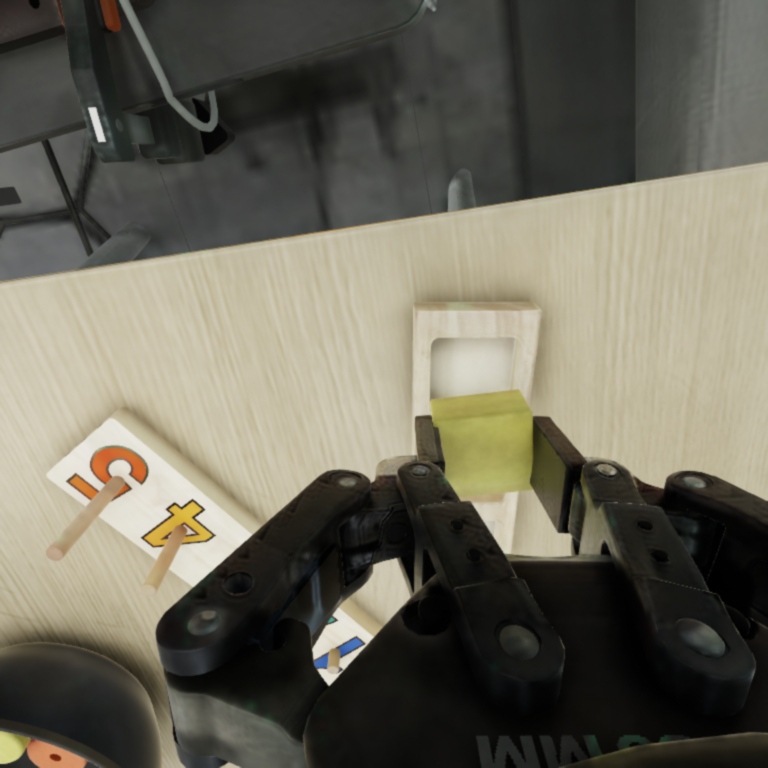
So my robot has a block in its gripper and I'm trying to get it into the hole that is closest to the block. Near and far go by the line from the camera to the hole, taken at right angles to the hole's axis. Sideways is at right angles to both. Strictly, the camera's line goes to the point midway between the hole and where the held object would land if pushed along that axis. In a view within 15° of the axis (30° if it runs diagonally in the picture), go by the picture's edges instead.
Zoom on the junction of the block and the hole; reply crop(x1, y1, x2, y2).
crop(340, 300, 590, 550)
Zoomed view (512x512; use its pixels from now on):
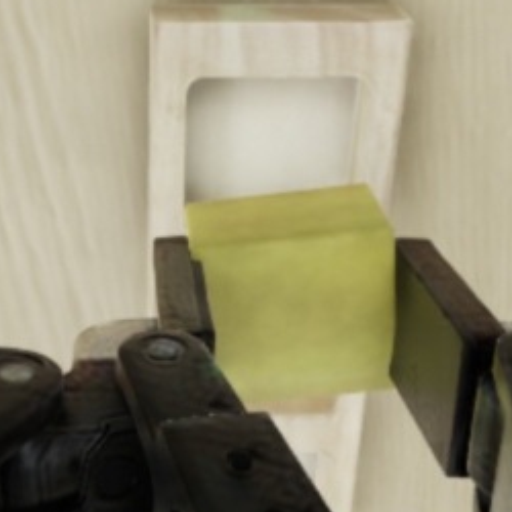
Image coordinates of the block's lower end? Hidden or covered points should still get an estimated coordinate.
[280, 268]
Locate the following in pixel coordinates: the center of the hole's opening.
[273, 160]
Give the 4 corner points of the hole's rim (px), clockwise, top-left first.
[186, 77], [374, 76], [354, 237], [180, 237]
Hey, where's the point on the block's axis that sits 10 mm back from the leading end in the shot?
[290, 299]
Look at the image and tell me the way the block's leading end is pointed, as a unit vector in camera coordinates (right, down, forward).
[0.02, -0.42, 0.91]
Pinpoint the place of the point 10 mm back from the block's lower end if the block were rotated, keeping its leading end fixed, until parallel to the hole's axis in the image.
[291, 299]
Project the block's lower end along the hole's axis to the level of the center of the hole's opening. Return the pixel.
[240, 155]
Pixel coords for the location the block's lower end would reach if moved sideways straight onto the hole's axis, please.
[322, 274]
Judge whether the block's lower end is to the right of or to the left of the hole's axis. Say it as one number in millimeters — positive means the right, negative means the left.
-6.3
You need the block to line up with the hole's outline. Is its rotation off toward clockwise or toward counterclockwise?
It's off toward counterclockwise.
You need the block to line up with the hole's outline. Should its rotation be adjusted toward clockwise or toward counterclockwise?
It should be adjusted toward clockwise.
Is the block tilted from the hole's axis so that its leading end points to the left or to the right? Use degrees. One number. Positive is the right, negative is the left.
1
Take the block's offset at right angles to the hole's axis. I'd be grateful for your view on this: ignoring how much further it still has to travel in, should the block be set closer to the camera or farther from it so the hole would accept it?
farther
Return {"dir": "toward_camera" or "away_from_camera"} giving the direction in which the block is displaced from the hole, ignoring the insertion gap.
{"dir": "toward_camera"}
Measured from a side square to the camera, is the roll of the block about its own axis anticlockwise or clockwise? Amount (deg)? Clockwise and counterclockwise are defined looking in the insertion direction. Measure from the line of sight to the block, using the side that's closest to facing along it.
11° clockwise
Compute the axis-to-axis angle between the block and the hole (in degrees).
1
